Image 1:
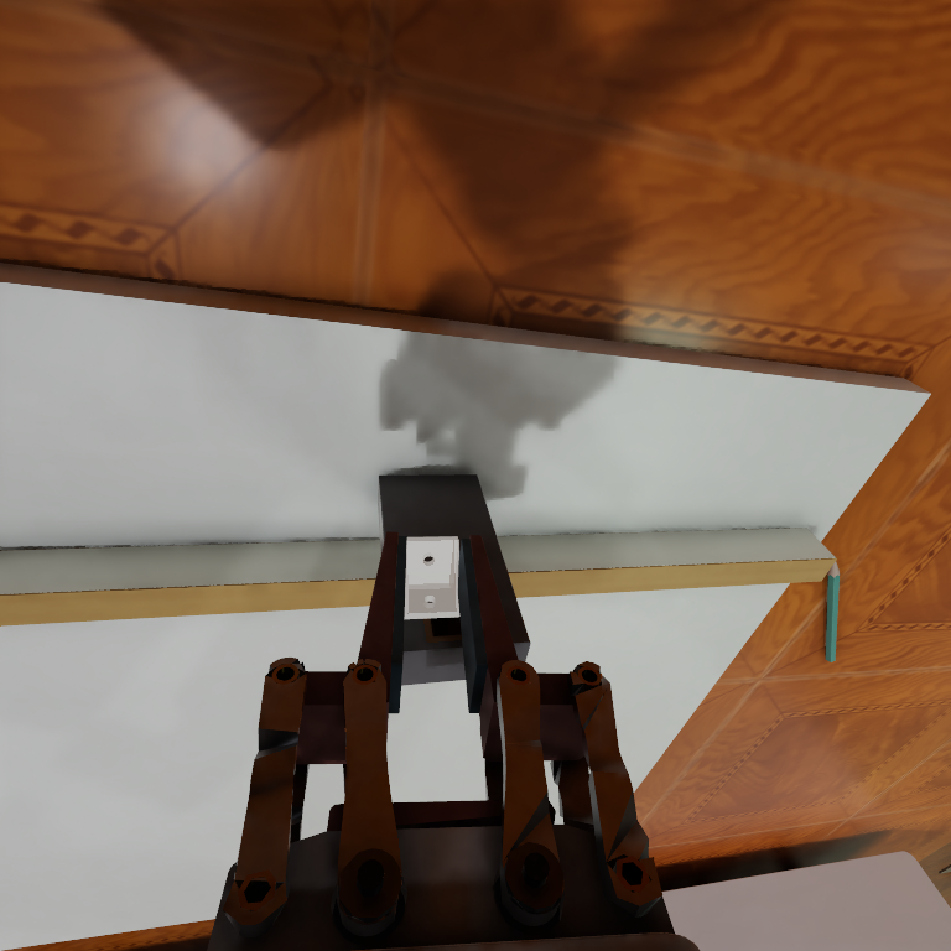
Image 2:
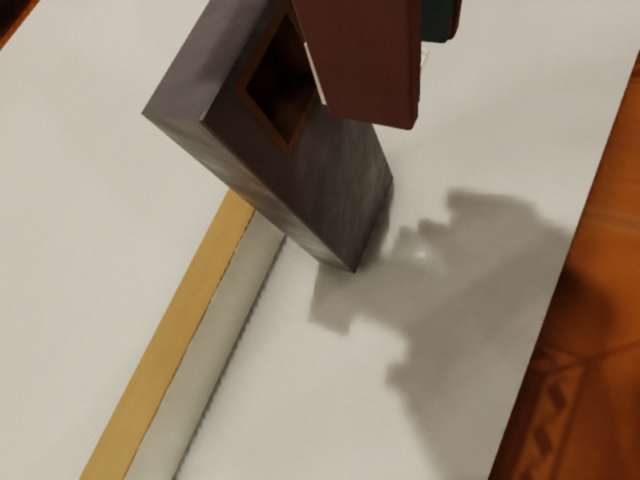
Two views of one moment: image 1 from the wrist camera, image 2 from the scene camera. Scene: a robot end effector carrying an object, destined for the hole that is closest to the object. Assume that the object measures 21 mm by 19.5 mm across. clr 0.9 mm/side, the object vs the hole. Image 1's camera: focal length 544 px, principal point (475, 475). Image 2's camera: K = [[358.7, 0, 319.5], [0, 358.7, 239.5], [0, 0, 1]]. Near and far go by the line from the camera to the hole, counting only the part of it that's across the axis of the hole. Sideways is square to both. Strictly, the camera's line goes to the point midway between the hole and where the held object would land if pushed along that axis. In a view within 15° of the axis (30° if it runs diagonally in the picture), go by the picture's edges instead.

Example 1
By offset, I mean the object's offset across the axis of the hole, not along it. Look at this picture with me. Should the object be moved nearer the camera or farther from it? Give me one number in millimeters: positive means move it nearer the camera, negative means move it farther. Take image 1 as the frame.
-3 mm

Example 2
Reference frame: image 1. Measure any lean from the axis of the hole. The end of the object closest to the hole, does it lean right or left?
It leans right.

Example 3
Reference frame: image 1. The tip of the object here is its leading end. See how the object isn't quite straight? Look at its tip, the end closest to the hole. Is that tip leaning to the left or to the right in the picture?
Right

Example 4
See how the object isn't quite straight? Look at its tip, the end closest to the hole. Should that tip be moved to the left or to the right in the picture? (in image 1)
Left

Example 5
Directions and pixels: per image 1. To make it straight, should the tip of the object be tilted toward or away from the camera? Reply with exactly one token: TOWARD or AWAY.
AWAY

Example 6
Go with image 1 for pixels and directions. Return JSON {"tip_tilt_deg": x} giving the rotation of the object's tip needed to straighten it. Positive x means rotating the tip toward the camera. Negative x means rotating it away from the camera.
{"tip_tilt_deg": -11}

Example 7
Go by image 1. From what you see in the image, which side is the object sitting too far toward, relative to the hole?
The left

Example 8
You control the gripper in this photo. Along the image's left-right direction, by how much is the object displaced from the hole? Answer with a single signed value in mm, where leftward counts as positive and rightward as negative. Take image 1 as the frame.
+12 mm
